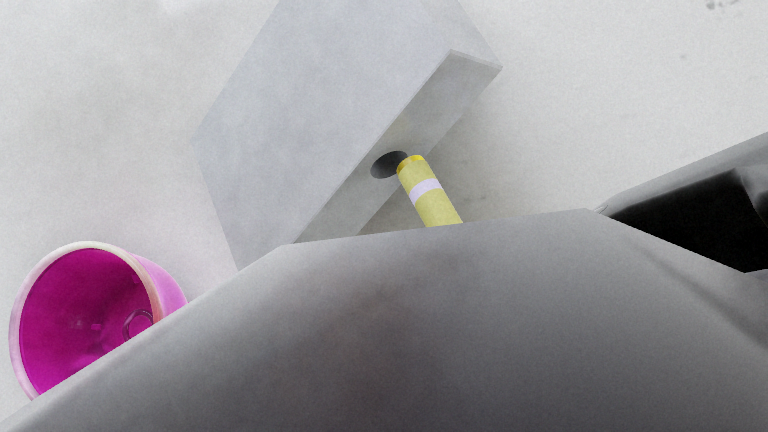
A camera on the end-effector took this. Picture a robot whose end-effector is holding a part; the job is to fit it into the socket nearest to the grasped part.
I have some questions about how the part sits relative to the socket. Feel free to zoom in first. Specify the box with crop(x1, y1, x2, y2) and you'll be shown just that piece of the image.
crop(300, 90, 490, 280)
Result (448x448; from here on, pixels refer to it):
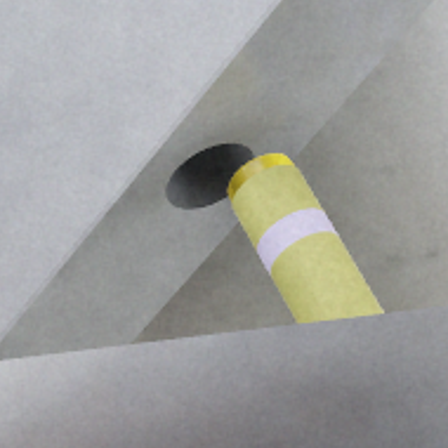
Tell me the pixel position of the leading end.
(257, 175)
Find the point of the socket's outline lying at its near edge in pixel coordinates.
(196, 152)
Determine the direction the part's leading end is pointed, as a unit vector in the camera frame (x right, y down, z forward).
[-0.41, -0.77, 0.48]
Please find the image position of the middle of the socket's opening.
(210, 176)
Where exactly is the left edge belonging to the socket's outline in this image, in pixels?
(167, 200)
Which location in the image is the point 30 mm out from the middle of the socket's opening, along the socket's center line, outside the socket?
(328, 399)
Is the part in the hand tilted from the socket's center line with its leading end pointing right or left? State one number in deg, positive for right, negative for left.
-1
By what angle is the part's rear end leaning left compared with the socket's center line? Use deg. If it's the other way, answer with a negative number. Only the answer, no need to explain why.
-1
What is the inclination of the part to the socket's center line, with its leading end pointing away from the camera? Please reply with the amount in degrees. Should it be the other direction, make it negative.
-2
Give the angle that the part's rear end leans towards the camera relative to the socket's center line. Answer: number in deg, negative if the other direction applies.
-2
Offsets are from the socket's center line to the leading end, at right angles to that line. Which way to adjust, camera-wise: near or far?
Far.
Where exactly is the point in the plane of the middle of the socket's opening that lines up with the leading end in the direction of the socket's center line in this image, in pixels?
(238, 139)
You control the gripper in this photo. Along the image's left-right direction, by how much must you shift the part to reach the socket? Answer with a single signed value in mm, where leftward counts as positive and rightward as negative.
+4.5 mm
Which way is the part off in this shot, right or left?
It's off to the right.
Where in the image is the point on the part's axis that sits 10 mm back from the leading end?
(300, 248)
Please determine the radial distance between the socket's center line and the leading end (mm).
5.8
